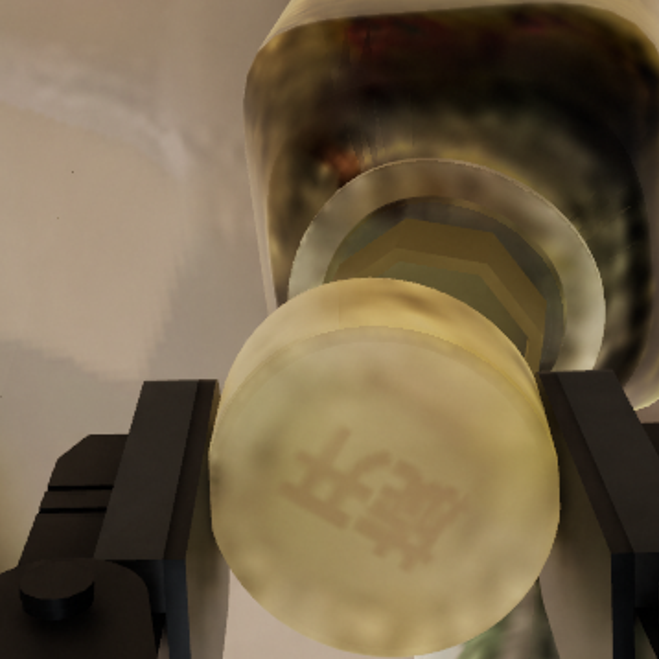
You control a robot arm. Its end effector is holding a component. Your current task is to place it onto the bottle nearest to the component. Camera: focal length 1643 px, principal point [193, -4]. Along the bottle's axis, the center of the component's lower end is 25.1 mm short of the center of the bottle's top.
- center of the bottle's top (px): [427, 357]
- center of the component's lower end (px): [379, 431]
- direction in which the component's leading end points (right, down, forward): [0.06, -0.07, 1.00]
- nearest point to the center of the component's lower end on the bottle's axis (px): [400, 462]
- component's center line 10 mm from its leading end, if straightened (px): [364, 481]
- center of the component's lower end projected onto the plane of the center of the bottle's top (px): [408, 331]
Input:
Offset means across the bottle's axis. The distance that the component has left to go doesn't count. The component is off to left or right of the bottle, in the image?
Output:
Left
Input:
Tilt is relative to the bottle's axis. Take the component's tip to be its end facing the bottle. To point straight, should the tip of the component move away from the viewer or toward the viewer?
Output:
toward
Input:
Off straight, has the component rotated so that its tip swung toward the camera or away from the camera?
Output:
Away from the camera
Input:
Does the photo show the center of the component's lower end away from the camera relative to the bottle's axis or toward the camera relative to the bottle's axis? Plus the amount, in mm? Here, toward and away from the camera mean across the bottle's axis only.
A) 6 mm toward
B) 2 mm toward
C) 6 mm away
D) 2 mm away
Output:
B
